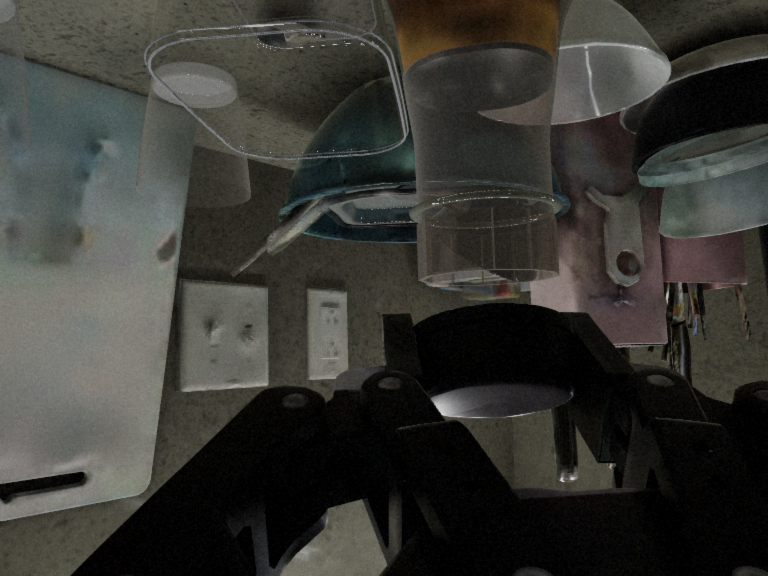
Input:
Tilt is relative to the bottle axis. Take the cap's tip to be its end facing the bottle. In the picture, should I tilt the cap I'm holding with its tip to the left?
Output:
No
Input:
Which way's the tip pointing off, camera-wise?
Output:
Away from the camera.
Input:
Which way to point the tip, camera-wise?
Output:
Toward the camera.
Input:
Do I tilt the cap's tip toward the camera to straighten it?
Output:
Yes.
